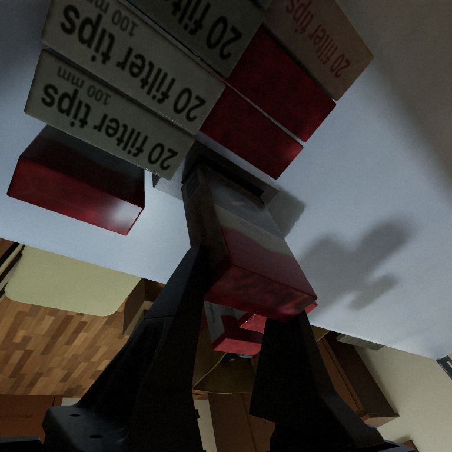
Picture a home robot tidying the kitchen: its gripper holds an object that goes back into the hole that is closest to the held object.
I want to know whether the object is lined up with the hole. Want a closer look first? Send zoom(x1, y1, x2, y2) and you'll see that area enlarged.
zoom(80, 120, 320, 360)
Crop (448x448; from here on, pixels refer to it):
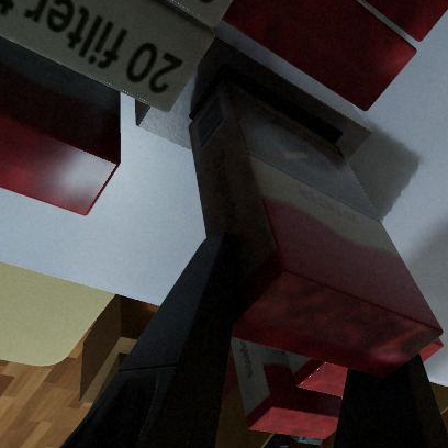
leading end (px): [267, 137]
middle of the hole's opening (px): [270, 125]
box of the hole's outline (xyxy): [187, 62, 344, 176]
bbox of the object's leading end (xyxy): [186, 76, 339, 186]
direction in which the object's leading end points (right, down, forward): [-0.21, -0.63, 0.75]
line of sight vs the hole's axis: 33°
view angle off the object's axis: 35°
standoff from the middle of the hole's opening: 2.8 mm
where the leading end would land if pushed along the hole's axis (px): [265, 133]
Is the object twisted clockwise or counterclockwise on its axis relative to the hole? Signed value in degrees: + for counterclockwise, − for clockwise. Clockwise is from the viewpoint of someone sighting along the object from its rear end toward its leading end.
-2
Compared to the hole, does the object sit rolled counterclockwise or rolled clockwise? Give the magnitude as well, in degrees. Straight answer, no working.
clockwise, 2°
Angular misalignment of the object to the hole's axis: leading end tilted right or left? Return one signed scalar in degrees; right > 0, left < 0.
1
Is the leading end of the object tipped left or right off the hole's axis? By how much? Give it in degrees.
right, 1°
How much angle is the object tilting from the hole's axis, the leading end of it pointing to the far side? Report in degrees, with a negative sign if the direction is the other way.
0
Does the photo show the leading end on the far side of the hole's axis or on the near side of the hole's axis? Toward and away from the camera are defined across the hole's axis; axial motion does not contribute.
far side
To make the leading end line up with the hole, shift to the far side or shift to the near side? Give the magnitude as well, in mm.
near side, 2.4 mm
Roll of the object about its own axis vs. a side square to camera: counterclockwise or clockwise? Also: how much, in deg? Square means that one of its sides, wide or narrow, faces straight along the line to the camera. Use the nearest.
counterclockwise, 34°
